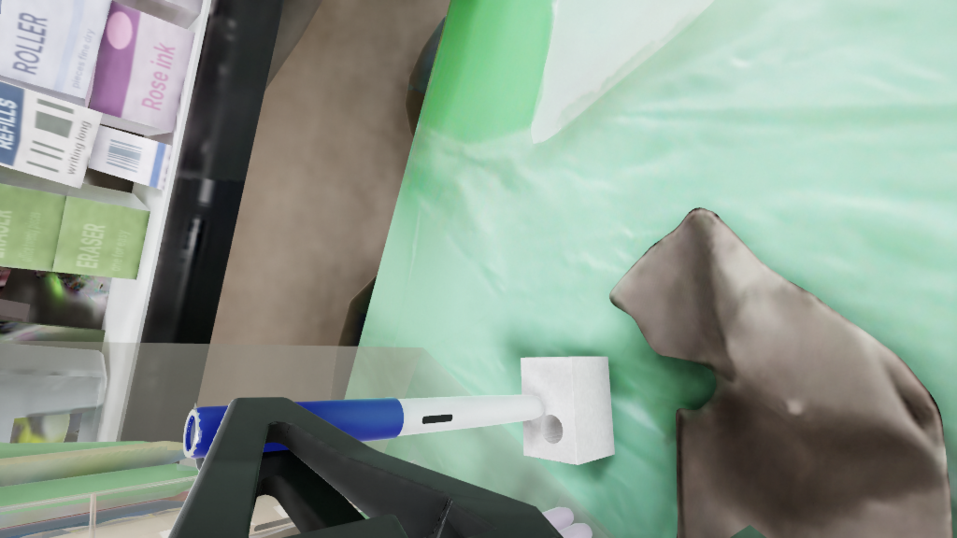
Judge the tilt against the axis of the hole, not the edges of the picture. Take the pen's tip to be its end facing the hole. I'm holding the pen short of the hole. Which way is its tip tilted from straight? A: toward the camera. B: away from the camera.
B
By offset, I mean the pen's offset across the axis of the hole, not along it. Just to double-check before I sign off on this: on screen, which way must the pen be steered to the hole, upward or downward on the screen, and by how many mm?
Downward, 10 mm
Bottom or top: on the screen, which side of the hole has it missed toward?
top
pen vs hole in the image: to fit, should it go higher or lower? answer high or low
low
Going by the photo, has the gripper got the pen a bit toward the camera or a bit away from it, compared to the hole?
A bit away from the camera, 4 mm.
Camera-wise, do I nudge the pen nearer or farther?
nearer
